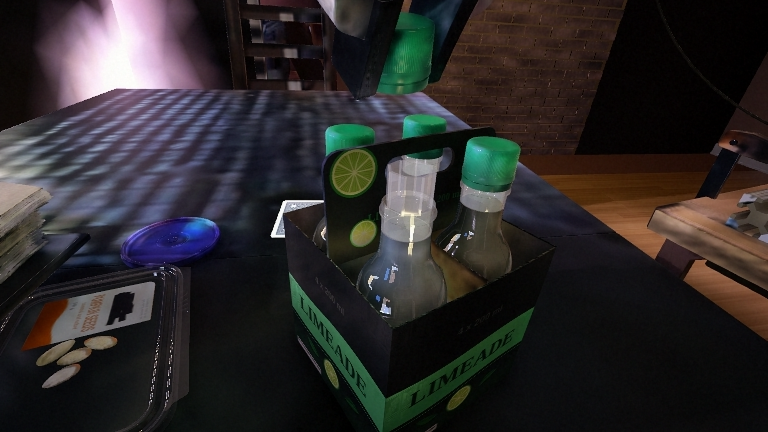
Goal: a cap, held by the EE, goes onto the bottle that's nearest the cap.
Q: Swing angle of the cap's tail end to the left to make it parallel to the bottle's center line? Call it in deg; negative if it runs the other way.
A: 1
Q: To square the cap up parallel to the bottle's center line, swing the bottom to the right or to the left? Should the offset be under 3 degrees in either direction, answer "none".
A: none
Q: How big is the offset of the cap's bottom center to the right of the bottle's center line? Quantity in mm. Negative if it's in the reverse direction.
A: -9
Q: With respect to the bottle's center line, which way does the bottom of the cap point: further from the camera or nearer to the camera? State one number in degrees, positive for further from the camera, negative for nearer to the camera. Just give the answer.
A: 13
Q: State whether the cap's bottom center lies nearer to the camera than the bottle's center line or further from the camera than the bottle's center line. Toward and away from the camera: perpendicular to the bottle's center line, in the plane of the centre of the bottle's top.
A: Further
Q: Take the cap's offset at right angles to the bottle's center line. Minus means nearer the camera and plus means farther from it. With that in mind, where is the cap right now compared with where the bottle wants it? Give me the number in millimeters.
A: +4 mm
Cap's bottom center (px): [394, 80]
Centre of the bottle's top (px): [411, 168]
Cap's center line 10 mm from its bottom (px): [396, 53]
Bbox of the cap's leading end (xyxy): [360, 68, 427, 94]
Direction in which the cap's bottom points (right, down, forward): [-0.04, 0.73, 0.68]
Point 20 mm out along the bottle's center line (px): [415, 120]
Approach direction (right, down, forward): [-0.04, 0.87, 0.50]
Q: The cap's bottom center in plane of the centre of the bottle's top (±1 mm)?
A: No
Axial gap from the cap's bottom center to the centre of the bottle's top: 33 mm
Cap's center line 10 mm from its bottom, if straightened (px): [395, 51]
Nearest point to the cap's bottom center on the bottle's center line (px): [419, 83]
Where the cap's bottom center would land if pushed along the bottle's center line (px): [389, 163]
